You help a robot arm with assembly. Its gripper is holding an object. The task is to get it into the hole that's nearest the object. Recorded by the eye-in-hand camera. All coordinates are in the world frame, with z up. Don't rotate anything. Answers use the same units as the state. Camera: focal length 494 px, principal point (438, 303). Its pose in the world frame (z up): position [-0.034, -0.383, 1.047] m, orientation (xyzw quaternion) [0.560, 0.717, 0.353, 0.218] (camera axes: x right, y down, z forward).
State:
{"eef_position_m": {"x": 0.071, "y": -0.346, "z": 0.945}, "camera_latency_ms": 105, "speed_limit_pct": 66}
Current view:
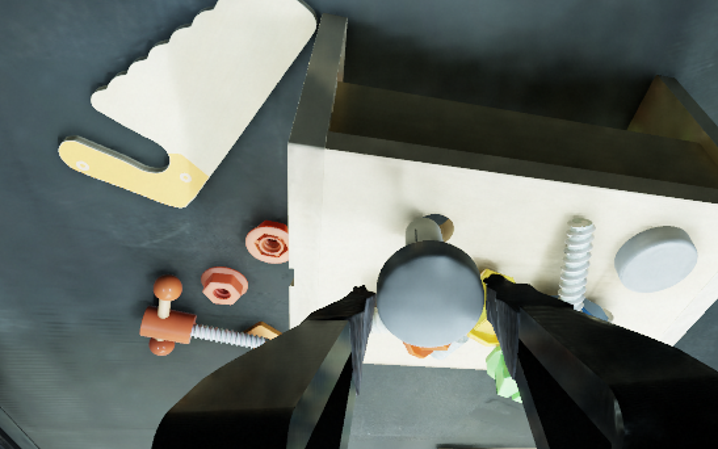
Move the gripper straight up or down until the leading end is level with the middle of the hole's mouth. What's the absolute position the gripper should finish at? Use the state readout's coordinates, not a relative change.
{"x": 0.071, "y": -0.346, "z": 0.941}
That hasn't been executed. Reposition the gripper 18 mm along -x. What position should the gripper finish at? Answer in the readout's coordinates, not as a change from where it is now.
{"x": 0.053, "y": -0.346, "z": 0.945}
